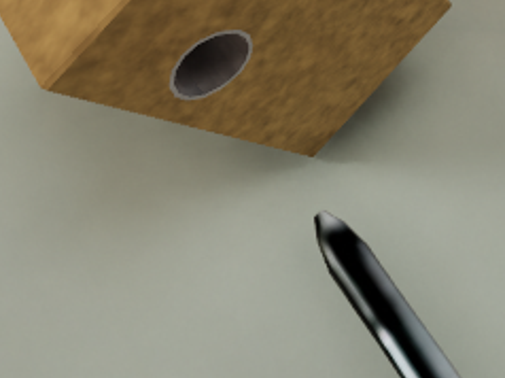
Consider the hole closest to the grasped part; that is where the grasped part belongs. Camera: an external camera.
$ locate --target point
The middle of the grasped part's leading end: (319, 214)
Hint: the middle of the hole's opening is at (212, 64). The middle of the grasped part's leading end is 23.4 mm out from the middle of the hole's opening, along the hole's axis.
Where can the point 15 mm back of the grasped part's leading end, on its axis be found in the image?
(395, 332)

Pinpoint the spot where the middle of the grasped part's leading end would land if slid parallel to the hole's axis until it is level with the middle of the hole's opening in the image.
(214, 80)

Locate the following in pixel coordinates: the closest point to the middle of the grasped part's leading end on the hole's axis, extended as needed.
(320, 200)

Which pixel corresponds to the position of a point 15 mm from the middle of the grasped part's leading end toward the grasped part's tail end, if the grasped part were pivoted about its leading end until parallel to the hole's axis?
(406, 325)

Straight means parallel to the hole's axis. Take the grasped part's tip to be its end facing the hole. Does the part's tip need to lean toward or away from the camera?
It needs to lean toward the camera.

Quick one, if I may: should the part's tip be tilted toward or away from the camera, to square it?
Toward

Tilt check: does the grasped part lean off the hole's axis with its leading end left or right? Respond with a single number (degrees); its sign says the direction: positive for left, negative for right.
-5

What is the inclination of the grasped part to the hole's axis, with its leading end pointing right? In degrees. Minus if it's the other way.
5

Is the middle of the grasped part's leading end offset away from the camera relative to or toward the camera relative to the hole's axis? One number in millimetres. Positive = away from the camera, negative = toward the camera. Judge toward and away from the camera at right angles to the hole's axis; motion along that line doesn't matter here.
3

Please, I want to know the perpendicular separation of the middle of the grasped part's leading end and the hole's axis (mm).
3 mm
